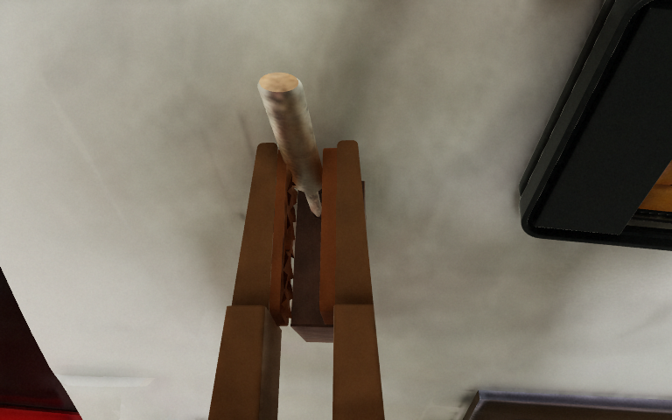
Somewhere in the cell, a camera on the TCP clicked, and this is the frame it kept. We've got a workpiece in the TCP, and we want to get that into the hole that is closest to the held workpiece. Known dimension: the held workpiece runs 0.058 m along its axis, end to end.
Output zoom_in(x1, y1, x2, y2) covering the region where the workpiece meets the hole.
zoom_in(260, 150, 400, 290)
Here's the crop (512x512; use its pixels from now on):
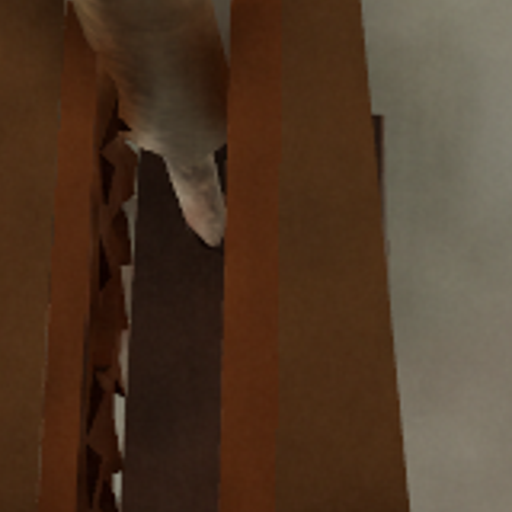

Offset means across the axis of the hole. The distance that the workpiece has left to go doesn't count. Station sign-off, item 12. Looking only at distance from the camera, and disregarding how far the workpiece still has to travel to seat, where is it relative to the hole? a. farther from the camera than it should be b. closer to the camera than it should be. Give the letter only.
b

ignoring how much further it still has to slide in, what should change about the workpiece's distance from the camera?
make it farther

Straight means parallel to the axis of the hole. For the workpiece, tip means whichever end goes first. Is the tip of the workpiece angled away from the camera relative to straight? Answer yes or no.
no

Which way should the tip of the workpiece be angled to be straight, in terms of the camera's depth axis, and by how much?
Away from the camera, 6°

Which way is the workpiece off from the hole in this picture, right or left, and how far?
Left, 2 mm
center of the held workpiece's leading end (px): (213,241)
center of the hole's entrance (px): (237,225)
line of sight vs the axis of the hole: 18 degrees
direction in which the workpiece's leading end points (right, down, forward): [0.09, 0.39, 0.92]
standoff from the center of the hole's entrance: 8 mm
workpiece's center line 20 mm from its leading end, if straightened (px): (186,143)
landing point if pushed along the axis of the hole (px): (223,275)
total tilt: 6 degrees
